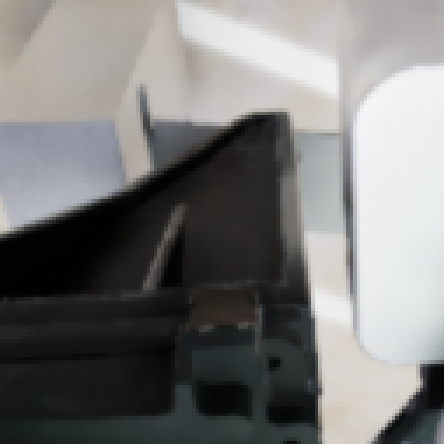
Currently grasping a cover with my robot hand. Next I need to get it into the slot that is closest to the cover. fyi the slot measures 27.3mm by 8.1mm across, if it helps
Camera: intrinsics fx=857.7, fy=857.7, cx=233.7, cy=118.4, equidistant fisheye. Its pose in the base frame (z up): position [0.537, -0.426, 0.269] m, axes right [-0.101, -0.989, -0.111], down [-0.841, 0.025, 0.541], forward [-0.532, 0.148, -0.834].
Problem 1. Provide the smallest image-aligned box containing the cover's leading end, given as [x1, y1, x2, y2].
[151, 115, 161, 212]

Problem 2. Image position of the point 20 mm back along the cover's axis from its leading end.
(231, 172)

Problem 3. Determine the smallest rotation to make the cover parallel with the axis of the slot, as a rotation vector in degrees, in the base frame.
[13, 0, -1]

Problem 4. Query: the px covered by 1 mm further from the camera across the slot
0.9

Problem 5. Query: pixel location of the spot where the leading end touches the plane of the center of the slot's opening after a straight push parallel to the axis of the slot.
(133, 164)

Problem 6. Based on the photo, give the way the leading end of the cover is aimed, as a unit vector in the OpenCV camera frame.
[-0.94, -0.07, 0.34]

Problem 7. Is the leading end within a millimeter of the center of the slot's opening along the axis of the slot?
no

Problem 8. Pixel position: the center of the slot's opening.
(148, 129)

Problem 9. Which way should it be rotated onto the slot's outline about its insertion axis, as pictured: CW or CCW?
CCW

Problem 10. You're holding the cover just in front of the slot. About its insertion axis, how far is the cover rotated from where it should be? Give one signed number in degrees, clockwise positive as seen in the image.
+21°

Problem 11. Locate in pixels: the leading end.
(156, 164)

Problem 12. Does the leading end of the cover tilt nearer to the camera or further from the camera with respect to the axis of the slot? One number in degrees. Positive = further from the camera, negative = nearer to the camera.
11

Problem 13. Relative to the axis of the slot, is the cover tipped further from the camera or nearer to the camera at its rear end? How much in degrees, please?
nearer, 11°

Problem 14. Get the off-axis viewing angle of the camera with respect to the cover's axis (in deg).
65°

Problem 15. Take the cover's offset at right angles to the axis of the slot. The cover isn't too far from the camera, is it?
No, it isn't.

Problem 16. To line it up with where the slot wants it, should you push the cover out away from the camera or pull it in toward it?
Push out

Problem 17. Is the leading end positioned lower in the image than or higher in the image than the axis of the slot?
lower
